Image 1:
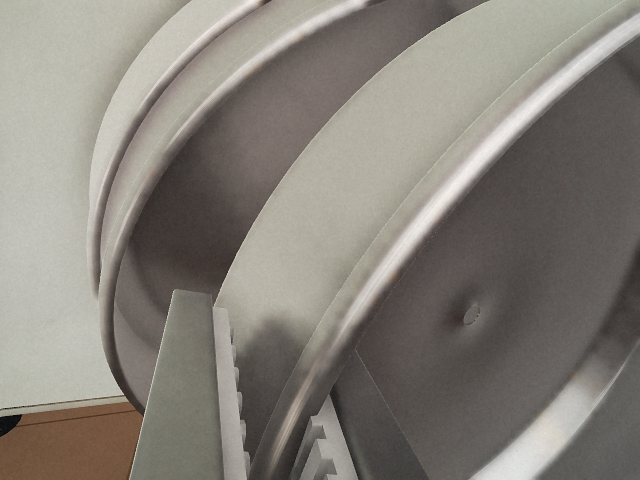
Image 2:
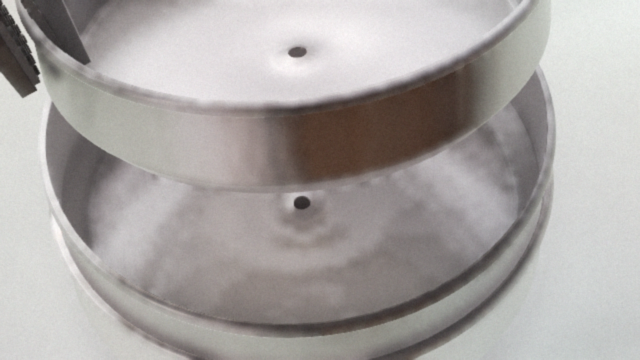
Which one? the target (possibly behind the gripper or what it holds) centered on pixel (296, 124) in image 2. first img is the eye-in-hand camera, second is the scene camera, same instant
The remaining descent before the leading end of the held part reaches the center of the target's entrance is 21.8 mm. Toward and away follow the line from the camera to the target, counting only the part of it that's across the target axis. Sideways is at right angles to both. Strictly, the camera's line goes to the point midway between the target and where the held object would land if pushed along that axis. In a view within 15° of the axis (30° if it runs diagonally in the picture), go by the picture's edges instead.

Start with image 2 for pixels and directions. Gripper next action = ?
Swing the held part's rear end 2° right and 11° closer to the camera, pivoting on its leading end. Shift the held part 2.1 mm left and 6.8 mm closer to the camera. Then guide it straight in.
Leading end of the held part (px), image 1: (466, 311)
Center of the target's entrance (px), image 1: (398, 276)
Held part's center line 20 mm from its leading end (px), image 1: (531, 358)
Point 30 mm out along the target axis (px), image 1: (465, 353)
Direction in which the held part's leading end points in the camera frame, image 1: [-0.50, -0.41, 0.76]
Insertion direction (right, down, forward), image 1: [-0.43, -0.57, 0.70]
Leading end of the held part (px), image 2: (297, 57)
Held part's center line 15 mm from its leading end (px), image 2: (293, 15)
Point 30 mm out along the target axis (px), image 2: (290, 54)
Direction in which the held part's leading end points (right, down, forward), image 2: [0.09, 0.78, 0.62]
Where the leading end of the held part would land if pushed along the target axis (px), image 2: (301, 107)
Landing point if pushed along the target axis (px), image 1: (418, 259)
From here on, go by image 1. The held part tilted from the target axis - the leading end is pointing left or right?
Left
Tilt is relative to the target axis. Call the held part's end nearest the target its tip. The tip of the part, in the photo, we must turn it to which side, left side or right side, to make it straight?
right
